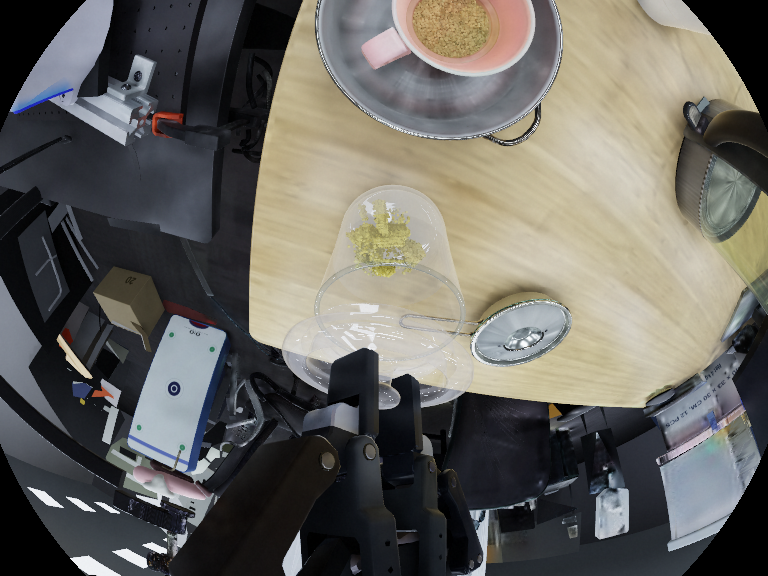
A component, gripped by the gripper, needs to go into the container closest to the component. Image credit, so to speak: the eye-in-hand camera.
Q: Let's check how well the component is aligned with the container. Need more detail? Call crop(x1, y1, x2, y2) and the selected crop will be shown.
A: crop(260, 150, 520, 410)
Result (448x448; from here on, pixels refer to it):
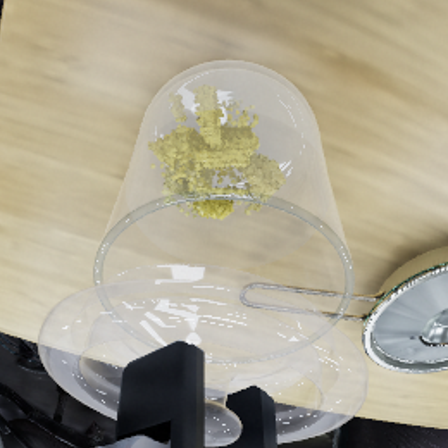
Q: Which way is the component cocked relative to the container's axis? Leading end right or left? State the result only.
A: right
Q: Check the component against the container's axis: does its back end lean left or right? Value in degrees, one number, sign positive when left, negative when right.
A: 5
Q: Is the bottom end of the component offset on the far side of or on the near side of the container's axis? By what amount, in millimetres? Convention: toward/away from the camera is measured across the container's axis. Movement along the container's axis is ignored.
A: 9.7 mm to the near side
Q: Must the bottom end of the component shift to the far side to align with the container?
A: yes
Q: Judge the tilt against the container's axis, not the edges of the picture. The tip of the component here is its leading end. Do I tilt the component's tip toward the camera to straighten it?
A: No.
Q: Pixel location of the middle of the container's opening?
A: (223, 296)
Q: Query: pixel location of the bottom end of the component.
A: (207, 337)
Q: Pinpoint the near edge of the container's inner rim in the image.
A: (229, 200)
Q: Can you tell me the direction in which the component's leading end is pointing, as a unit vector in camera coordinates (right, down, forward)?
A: [0.14, -0.76, 0.64]
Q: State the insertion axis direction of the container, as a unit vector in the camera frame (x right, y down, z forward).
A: [0.05, -0.69, 0.72]
